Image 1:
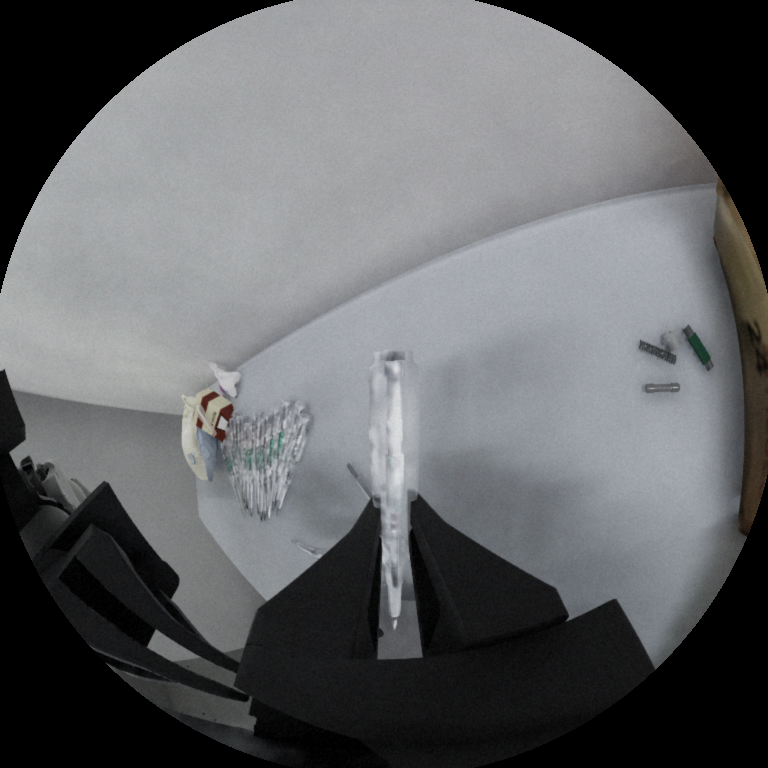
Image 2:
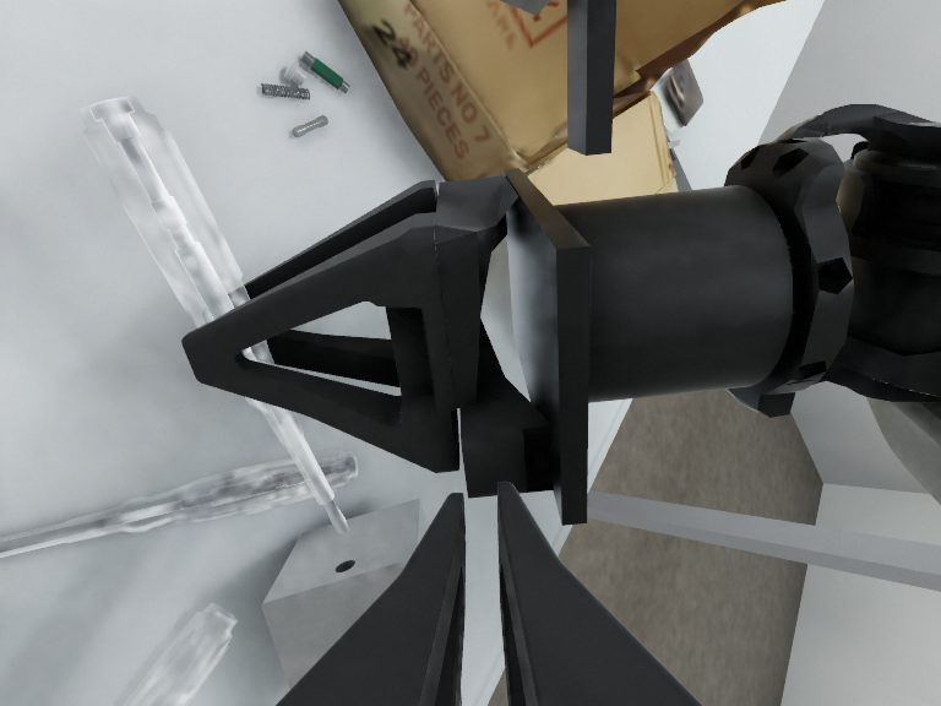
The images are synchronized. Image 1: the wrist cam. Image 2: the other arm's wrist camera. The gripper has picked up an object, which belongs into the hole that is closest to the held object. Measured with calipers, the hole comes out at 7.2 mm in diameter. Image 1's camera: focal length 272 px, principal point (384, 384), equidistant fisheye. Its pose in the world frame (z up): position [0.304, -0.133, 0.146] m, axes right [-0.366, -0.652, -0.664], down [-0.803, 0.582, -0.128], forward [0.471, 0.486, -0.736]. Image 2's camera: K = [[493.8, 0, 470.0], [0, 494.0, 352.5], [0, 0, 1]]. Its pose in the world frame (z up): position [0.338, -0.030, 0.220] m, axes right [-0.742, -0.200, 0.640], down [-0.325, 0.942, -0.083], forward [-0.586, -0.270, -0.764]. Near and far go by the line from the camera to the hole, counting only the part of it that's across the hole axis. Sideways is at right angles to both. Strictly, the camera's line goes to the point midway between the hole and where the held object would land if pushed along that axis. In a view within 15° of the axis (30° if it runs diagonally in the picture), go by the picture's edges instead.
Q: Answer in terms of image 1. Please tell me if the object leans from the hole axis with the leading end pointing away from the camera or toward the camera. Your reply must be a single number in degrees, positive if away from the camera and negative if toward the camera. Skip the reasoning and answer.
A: 10
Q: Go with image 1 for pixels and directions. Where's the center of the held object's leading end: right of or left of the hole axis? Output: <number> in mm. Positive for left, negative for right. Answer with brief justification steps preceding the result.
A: Leading end at (394, 627), hole at (377, 632)
Gap along the axis ≈ 9.7 mm
Pushed straight in, it lands at (388, 635)
Its miss has a component of 10.1 px right
Scale that way ≈ 1.69 px/mm
Offset = 10.1 / 1.69 = 6.0 mm
Answer: -6.0
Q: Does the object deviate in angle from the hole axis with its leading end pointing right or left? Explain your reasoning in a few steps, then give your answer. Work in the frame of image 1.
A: Leading end at (394, 627)
50 mm back along its center line: (394, 574)
If it were straight, that would be at (432, 575)
The difference has a component of 31.9 px left
At about 2.17 px/mm, that's 31.9 / 2.17 = 14.7 mm
Its tail end leans asin(14.7 / 50) = 17° that way, so its leading end points right
Answer: Right
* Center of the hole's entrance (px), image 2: (345, 566)
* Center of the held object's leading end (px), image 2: (344, 531)
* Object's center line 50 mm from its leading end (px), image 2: (285, 424)
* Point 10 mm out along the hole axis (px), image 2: (336, 540)
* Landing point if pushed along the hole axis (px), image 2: (352, 556)
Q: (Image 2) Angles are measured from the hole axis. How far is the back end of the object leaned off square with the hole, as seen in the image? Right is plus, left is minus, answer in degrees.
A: -8°
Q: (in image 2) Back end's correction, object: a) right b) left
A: a
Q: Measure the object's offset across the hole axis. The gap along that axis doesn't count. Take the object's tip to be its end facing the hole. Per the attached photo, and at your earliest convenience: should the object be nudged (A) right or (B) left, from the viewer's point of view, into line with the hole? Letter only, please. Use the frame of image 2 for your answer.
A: B
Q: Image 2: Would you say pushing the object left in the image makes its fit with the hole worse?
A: No
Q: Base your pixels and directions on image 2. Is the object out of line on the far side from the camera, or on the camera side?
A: On the far side from the camera, 5.6 mm.
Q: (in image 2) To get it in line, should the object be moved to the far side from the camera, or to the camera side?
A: To the camera side, 5.6 mm.
